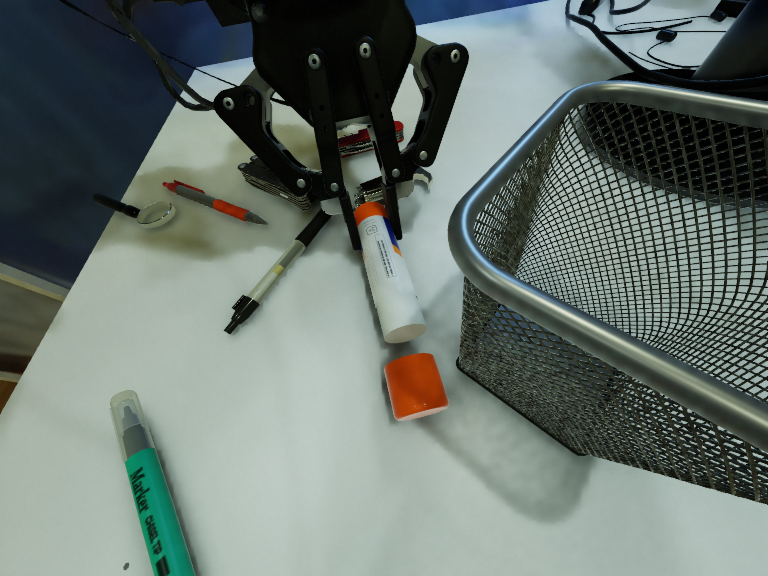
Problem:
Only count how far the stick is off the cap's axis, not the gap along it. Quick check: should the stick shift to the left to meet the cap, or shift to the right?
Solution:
It should shift to the left.
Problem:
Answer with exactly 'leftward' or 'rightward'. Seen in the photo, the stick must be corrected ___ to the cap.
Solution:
leftward
